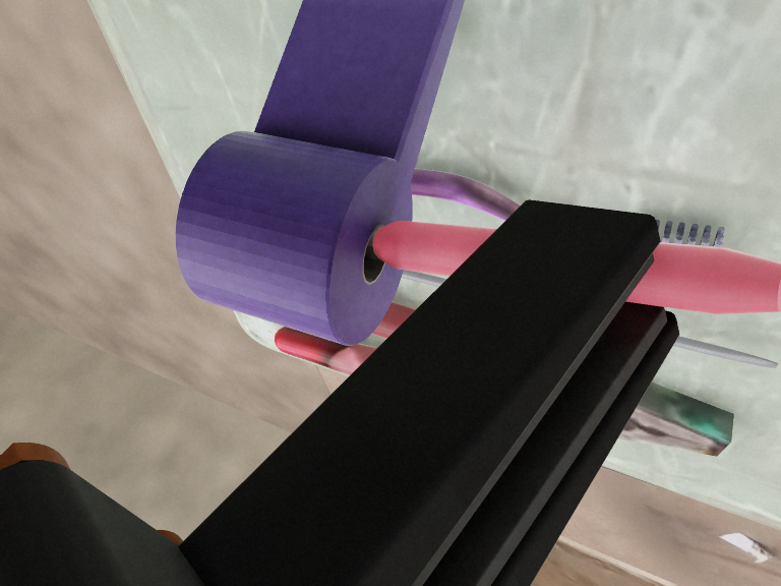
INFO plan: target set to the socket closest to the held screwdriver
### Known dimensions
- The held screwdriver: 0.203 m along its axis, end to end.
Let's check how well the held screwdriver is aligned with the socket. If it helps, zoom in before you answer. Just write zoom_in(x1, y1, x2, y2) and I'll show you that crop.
zoom_in(290, 150, 470, 330)
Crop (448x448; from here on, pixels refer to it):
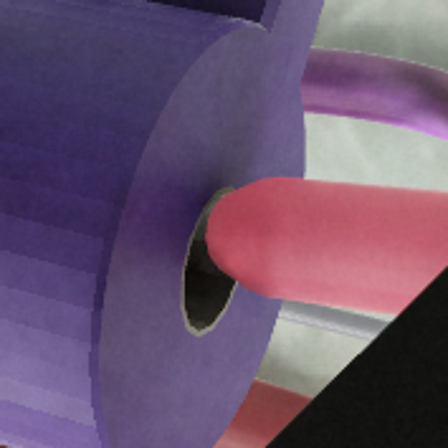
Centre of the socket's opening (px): (215, 261)
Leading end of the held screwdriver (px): (234, 232)
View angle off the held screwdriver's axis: 45 deg
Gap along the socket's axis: 1.4 mm
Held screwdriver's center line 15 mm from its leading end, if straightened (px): (401, 272)
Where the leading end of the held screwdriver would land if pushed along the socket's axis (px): (219, 228)
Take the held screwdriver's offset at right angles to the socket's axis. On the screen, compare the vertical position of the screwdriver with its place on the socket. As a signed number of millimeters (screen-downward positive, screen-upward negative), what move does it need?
+2.8 mm
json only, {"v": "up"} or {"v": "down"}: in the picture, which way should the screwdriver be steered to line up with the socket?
{"v": "down"}
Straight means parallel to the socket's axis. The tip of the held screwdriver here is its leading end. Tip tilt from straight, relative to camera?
23° away from the camera.
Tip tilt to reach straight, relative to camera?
23° toward the camera.
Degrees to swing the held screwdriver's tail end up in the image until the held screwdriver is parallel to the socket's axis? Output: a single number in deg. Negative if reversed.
-4
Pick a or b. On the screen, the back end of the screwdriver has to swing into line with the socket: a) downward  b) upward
a
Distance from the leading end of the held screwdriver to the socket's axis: 2.9 mm
